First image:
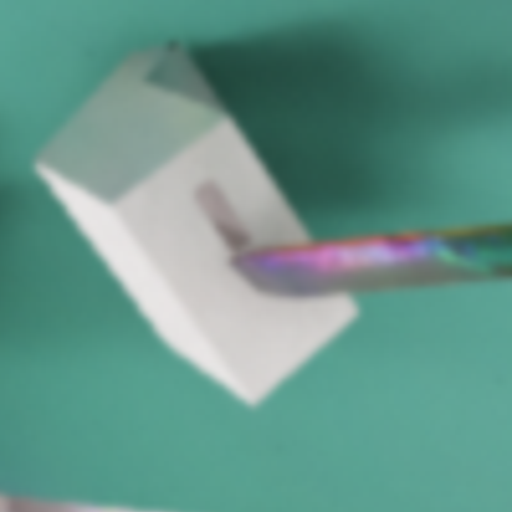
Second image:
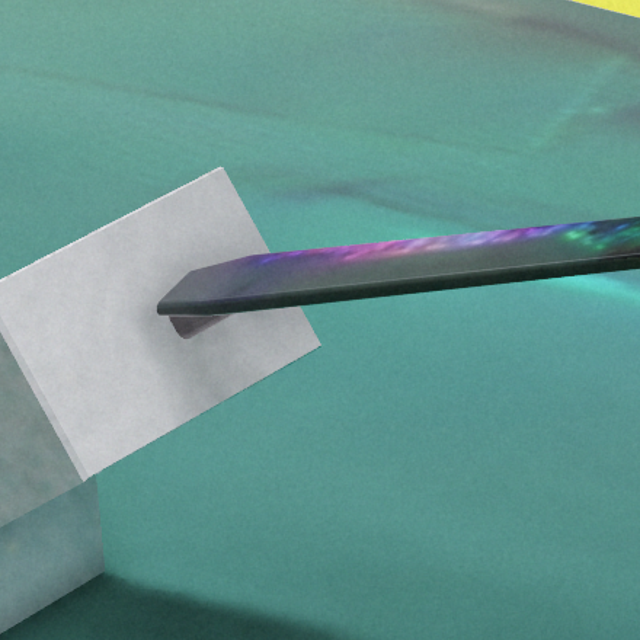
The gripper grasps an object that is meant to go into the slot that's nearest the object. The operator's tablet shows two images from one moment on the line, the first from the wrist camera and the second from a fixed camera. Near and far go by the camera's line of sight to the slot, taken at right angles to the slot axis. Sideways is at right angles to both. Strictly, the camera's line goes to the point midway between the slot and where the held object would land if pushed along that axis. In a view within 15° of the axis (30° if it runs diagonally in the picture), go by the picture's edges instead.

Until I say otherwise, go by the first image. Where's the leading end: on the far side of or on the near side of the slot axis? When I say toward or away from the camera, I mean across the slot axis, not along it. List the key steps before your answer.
The first image: leading end at [247, 276], slot at [223, 217]
The second image: leading end at [176, 292], slot at [210, 306]
Let g be the gap along the axis, d the offset away from the first image's camera, and s the offset downward in the first image
s ≈ 6.9 mm
In the first image it looks 9.1 mm out along the axis: 0.44 g + 0.9 d - 0.02 s = 9.1
In the second image it looks -2.7 mm out along the axis: 0.75 g - 0.61 d - 0.25 s = -2.7
Solving: g = 5.0 mm, d = 7.8 mm
Answer: Far side
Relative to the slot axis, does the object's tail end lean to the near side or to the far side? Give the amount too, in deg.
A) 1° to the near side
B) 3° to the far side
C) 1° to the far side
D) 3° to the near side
B
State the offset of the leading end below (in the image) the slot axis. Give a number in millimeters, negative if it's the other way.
+6.9
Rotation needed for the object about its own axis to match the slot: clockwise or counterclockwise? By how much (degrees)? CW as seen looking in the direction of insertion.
Clockwise, 10°
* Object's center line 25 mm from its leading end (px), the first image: [336, 267]
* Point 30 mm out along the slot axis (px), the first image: [294, 253]
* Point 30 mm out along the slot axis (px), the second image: [376, 212]
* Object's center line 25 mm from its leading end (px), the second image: [351, 274]
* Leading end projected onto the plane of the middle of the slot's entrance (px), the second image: [149, 308]
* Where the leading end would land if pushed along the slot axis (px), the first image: [236, 269]
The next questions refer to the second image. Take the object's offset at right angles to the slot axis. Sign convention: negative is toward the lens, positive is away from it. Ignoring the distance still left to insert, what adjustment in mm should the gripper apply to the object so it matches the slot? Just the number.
9.8
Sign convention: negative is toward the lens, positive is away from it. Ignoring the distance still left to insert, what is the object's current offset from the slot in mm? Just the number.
-9.8
